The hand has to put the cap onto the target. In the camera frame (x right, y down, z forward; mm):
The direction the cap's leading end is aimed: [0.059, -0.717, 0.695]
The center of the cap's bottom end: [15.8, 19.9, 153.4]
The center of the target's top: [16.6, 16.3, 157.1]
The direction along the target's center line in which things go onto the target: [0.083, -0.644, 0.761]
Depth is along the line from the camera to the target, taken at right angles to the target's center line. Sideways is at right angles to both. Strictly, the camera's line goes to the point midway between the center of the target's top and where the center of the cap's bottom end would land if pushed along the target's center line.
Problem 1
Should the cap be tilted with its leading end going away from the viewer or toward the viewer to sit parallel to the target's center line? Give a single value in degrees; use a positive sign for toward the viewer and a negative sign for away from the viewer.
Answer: -5.7
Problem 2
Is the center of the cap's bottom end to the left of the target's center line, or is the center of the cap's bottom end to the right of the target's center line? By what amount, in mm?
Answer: Left, 0.4 mm
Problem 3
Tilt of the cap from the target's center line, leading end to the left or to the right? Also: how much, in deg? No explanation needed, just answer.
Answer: Left, 0.9°
